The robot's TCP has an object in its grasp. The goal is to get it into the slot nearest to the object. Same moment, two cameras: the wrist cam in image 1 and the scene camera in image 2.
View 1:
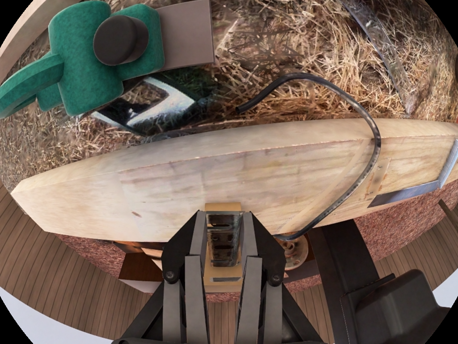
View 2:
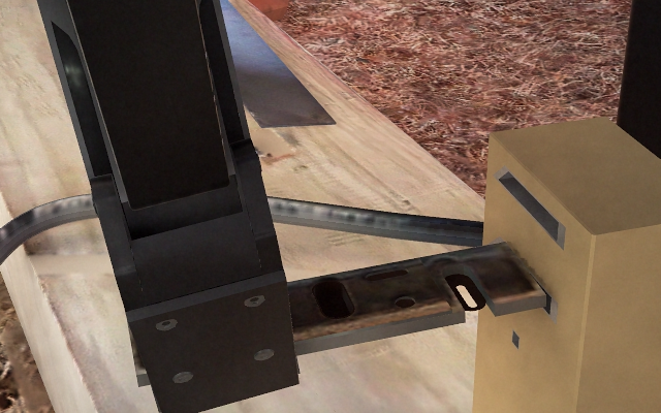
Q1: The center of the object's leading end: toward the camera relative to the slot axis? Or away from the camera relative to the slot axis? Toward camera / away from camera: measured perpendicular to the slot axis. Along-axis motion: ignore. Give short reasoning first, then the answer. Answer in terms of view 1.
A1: View 1: leading end at (224, 265), slot at (226, 263)
View 2: leading end at (521, 267), slot at (521, 272)
Let g be the gap along the axis, d the offset away from view 1's camera, and s the offset to the right in view 1
s ≈ -2.6 mm
In view 1 it looks -1.9 mm out along the axis: 0.39 g + 0.92 d + 0.02 s = -1.9
In view 2 it looks -0.2 mm out along the axis: 0.92 g + 0.2 d + 0.34 s = -0.2
Solving: g = 1.3 mm, d = -2.6 mm
Final answer: toward
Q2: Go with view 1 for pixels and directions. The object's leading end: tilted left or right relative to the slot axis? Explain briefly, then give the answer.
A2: Leading end at (224, 265)
50 mm back along its center line: (225, 238)
If it were straight, that would be at (221, 241)
The difference has a component of 3.6 px right
At about 1.27 px/mm, that's 3.6 / 1.27 = 2.8 mm
Its back end leans asin(2.8 / 50) = 3° that way, so its leading end points left
Final answer: left
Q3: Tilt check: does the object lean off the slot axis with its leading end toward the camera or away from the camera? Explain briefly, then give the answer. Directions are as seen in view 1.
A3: Leading end at (224, 265)
50 mm back along its center line: (225, 238)
If it were straight, that would be at (221, 241)
The difference has a component of 3.1 px away from the camera
At about 1.07 px/mm, that's 3.1 / 1.07 = 2.9 mm
Its back end leans asin(2.9 / 50) = 3° that way, so its leading end points toward the camera
Final answer: toward
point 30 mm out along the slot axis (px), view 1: (225, 251)
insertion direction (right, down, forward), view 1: [0.02, 0.79, 0.61]
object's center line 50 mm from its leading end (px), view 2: (288, 313)
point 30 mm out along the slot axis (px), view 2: (387, 295)
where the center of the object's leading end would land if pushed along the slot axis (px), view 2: (527, 266)
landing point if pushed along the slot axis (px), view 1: (224, 266)
